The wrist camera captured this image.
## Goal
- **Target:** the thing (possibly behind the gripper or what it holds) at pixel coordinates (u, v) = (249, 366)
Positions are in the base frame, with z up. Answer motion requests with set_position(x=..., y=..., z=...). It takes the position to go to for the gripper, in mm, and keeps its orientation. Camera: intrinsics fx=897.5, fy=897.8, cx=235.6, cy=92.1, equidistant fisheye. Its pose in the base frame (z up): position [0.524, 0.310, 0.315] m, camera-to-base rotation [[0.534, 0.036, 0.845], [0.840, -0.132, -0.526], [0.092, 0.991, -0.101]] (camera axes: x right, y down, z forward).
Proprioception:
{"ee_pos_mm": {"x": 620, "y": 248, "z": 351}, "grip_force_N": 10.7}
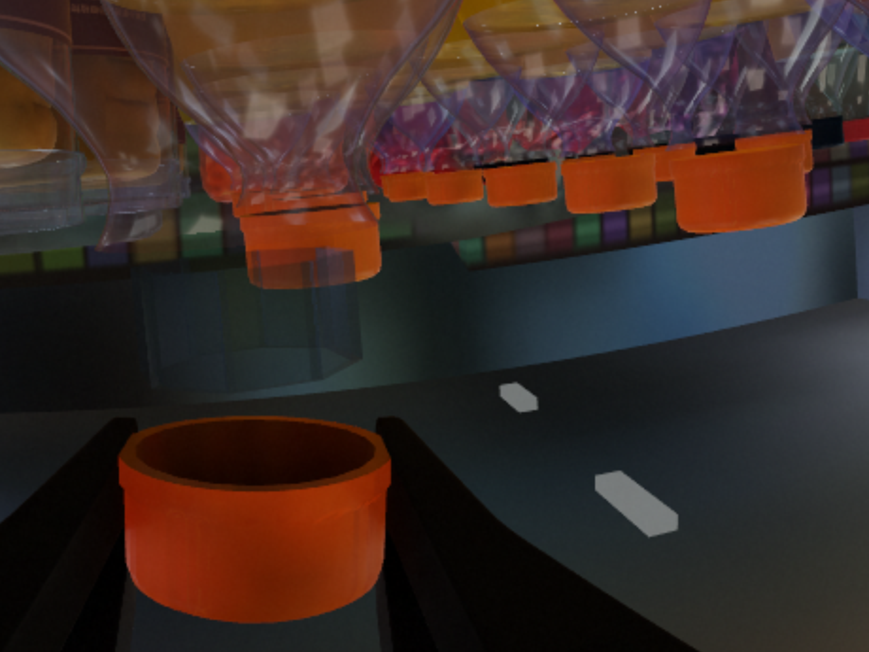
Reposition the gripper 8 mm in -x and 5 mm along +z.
set_position(x=612, y=248, z=356)
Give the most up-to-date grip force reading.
10.7 N
